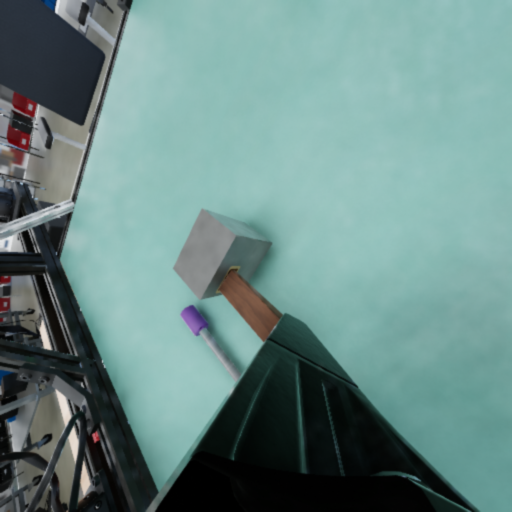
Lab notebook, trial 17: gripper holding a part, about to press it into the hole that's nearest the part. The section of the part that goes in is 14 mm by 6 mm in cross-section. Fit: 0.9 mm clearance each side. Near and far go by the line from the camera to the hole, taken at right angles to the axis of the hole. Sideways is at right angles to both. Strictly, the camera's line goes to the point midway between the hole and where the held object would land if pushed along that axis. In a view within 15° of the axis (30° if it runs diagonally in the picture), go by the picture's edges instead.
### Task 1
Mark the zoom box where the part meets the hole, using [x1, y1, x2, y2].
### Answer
[180, 230, 290, 340]
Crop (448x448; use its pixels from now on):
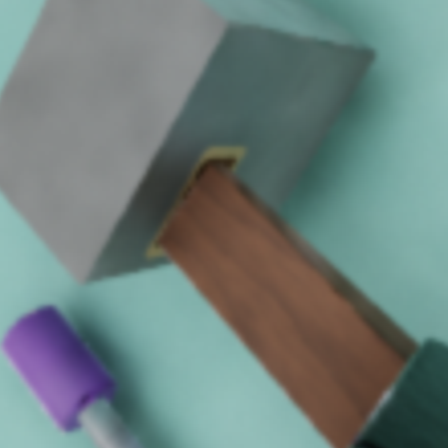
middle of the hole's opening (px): (196, 201)
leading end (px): (188, 201)
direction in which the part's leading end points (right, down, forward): [-0.69, -0.57, 0.45]
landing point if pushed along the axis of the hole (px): (180, 193)

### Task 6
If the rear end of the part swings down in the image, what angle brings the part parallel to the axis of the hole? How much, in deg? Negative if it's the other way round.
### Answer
-1

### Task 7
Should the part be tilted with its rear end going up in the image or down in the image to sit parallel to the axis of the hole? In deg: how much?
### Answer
up, 1 degree

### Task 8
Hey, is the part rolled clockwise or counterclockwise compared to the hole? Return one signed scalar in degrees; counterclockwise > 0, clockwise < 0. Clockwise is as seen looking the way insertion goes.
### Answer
-6

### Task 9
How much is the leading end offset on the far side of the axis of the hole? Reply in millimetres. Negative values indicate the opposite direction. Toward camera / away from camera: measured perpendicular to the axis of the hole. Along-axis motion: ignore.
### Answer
-5.2
